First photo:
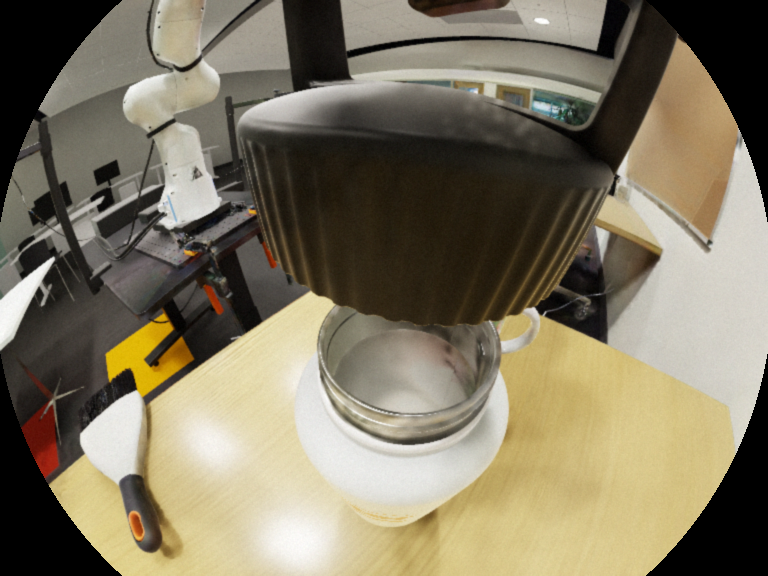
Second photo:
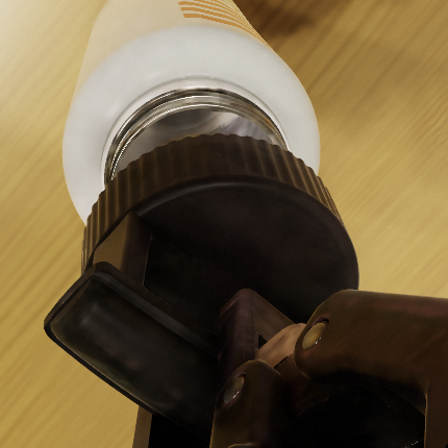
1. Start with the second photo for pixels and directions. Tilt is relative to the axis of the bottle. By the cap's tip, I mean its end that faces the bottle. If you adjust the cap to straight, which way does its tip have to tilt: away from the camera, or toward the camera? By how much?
Away from the camera, 10.5 degrees

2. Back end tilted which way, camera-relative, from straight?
Away from the camera.

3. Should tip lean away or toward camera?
away
